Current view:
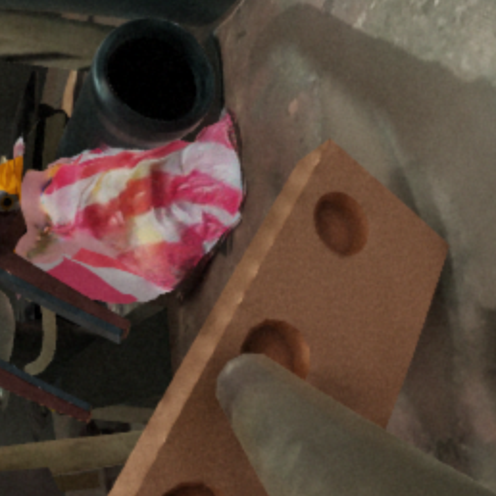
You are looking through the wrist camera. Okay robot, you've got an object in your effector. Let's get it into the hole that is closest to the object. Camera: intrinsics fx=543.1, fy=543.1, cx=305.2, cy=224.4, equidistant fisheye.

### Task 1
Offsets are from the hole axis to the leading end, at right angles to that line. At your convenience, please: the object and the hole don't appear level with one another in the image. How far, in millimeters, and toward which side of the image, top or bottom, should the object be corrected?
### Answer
Toward the top, 9.9 mm
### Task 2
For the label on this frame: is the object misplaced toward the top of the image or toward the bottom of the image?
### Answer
Bottom
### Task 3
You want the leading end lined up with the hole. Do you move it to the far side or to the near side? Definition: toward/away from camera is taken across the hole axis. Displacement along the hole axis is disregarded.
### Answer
Far side
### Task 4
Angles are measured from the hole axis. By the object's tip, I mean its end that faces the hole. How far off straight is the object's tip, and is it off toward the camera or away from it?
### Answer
18.5°, away from the camera
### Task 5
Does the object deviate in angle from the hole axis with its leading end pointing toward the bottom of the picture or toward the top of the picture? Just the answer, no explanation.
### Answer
Up
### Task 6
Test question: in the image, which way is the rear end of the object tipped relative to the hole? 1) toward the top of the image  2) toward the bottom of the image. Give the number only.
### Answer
2
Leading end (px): [250, 386]
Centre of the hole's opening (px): [276, 358]
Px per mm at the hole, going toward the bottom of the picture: 2.4
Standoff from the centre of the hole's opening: 8.4 mm
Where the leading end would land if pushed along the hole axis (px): [241, 387]
